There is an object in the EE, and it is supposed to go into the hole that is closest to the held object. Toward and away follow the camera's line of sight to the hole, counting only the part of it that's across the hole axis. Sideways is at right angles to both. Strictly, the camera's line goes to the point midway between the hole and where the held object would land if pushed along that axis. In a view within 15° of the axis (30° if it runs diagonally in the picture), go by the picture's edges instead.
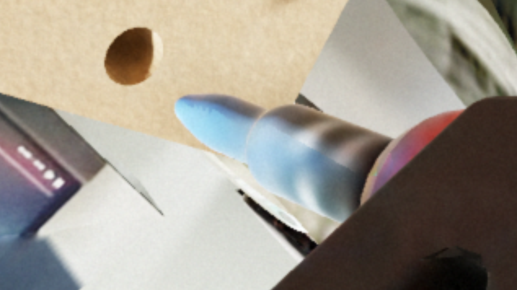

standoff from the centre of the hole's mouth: 5.8 mm
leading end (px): (180, 105)

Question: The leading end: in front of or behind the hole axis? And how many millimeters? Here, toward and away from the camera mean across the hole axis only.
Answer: behind, 3.9 mm

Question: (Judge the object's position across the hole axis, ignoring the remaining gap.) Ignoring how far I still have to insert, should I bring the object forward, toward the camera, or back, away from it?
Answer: I should bring it forward.
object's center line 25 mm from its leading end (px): (350, 173)
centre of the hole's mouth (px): (134, 56)
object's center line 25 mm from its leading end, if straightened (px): (323, 229)

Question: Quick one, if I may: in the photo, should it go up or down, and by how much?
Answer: Up, 0.6 mm
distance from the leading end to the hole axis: 3.9 mm
